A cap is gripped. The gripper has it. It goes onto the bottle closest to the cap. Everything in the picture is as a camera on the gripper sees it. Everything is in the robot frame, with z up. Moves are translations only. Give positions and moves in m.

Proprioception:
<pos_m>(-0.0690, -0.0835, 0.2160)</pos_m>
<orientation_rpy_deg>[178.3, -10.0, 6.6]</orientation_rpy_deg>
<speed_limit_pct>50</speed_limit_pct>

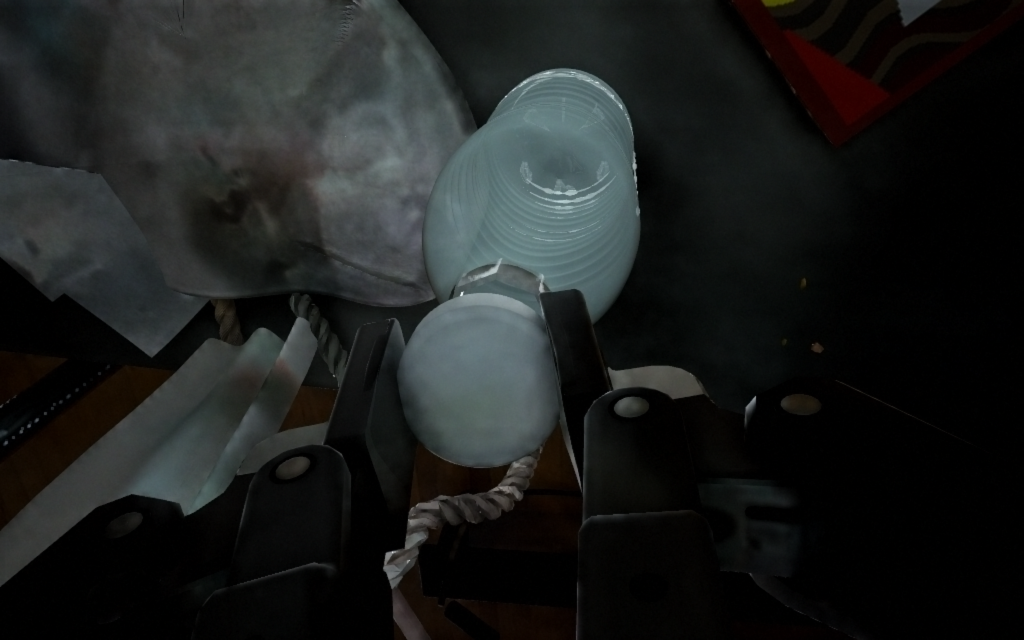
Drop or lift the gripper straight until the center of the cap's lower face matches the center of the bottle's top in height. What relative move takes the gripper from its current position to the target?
(0.0000, 0.0000, -0.0212)

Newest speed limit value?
50%
